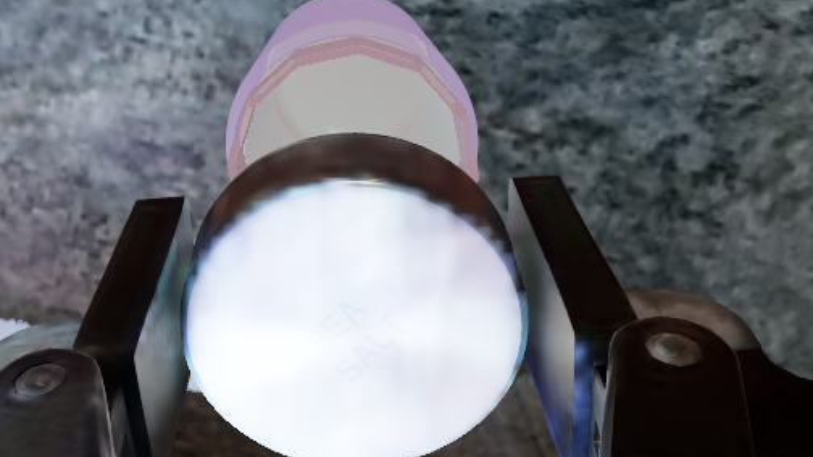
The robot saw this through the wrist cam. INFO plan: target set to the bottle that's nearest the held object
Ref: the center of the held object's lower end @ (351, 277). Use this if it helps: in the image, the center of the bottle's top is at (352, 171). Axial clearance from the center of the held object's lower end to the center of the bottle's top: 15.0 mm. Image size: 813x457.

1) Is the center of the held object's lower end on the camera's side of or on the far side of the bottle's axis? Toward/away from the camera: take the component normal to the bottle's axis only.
Far side
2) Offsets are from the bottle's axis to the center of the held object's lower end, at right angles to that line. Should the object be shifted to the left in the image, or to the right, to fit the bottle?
It should be shifted to the right.
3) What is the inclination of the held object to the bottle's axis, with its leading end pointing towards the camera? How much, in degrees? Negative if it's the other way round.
10
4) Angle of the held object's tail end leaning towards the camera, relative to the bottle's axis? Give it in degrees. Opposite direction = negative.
-10
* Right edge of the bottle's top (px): (478, 166)
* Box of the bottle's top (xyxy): [229, 46, 477, 286]
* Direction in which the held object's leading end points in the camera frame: [0.03, -0.42, 0.91]
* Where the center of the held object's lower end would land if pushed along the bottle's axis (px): (350, 241)
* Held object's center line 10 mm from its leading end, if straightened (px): (352, 306)
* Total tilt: 10 deg
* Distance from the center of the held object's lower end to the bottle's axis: 11.4 mm
